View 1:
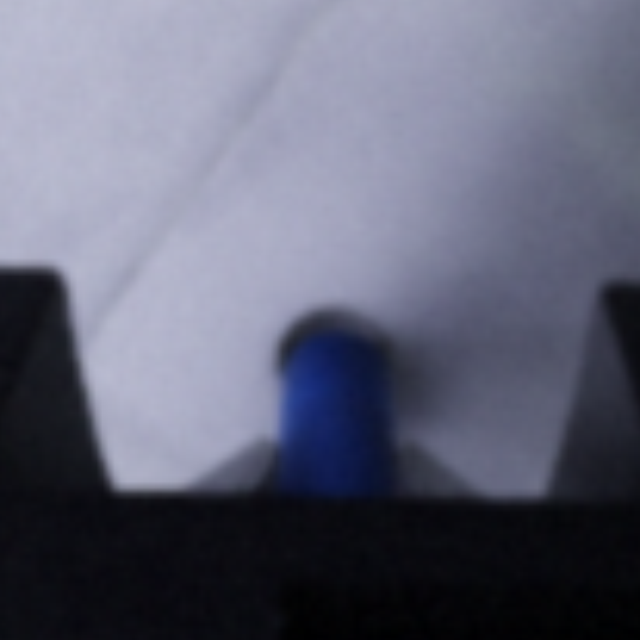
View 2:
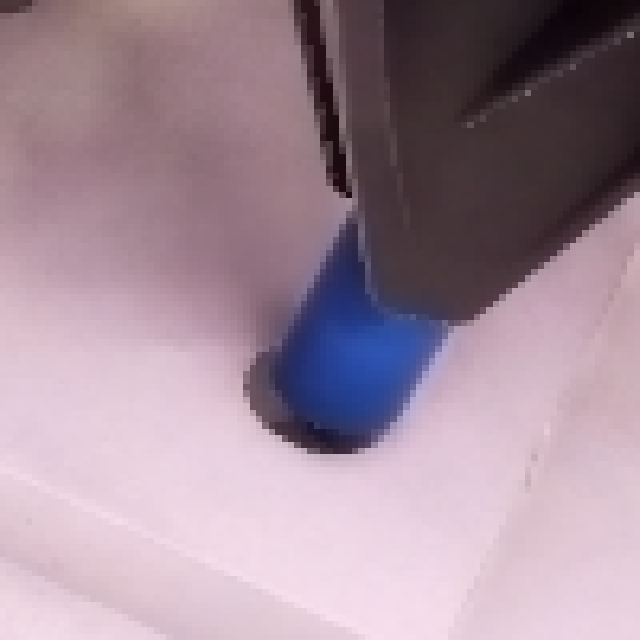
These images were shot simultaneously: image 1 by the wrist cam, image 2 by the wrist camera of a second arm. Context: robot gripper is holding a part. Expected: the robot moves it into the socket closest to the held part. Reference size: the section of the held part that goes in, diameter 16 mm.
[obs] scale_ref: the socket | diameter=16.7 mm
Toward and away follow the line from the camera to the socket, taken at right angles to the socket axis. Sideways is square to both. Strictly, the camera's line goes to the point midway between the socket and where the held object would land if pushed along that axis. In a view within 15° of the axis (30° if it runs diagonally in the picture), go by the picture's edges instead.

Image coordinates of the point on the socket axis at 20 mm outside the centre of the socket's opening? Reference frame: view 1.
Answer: (331, 454)
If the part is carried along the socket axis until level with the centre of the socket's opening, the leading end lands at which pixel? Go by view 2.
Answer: (331, 394)
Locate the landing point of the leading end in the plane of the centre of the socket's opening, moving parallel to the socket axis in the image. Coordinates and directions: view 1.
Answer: (338, 374)
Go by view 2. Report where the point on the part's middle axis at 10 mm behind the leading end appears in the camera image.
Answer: (370, 325)
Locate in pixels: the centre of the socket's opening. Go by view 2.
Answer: (318, 397)
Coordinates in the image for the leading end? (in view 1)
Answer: (338, 381)
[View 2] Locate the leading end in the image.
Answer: (337, 384)
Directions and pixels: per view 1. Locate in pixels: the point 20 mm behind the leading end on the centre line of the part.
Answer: (334, 476)
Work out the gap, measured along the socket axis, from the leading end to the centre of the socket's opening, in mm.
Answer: 1.8 mm
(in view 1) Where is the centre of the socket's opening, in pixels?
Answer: (335, 363)
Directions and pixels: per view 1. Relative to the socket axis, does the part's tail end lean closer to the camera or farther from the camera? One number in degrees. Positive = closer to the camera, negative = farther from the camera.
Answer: -0.2
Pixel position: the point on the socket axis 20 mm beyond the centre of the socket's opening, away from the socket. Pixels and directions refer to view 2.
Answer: (386, 278)
